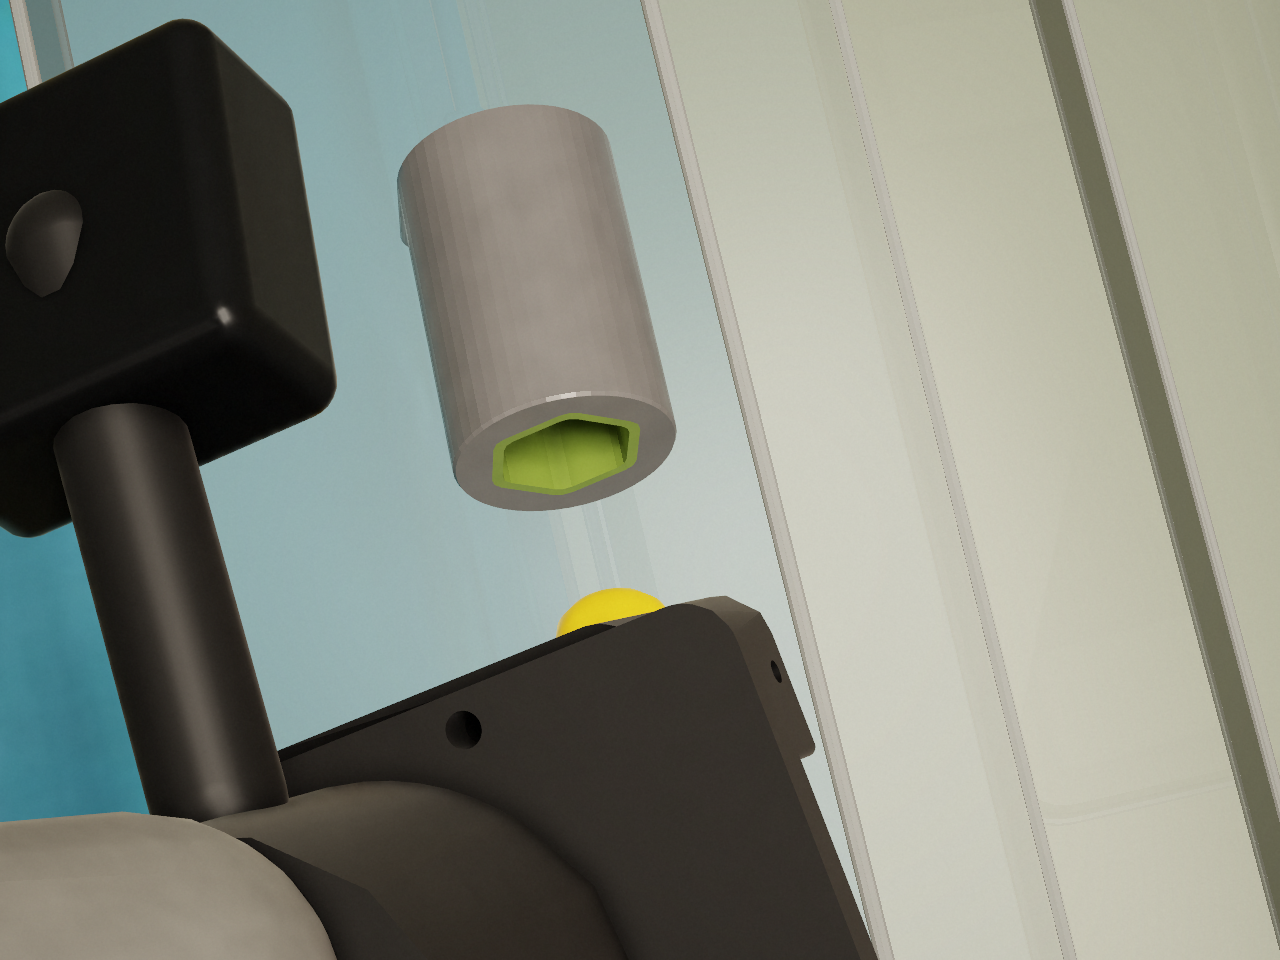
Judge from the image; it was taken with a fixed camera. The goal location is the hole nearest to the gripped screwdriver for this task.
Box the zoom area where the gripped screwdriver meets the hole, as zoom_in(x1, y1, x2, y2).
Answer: zoom_in(420, 390, 750, 720)
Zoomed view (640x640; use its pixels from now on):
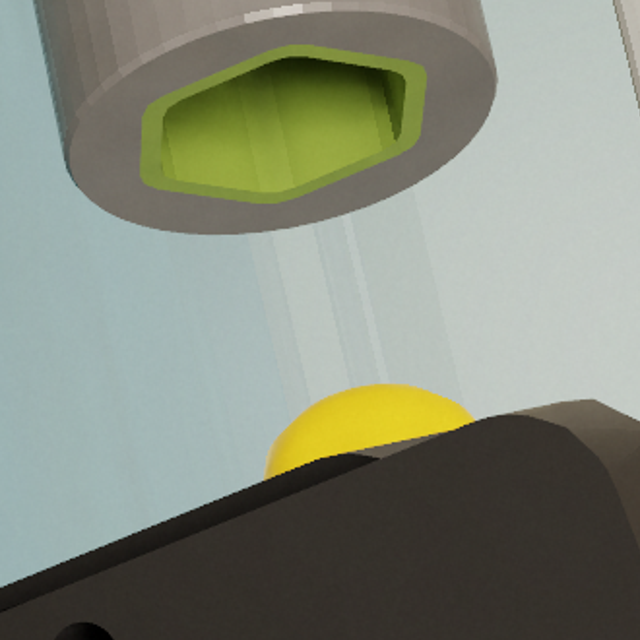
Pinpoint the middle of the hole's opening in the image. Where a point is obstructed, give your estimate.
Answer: (282, 125)
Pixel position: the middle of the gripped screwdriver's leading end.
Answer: (365, 414)
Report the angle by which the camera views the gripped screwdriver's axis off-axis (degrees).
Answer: 60.4°
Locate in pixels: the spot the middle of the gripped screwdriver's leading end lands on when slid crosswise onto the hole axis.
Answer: (347, 427)
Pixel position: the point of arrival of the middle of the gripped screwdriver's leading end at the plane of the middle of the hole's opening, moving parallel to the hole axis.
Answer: (299, 112)
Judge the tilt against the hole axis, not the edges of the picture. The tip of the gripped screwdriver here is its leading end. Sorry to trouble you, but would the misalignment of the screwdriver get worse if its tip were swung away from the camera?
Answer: Yes
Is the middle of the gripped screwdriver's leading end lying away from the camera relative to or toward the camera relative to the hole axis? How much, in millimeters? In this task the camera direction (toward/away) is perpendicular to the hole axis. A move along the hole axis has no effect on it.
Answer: toward, 1 mm
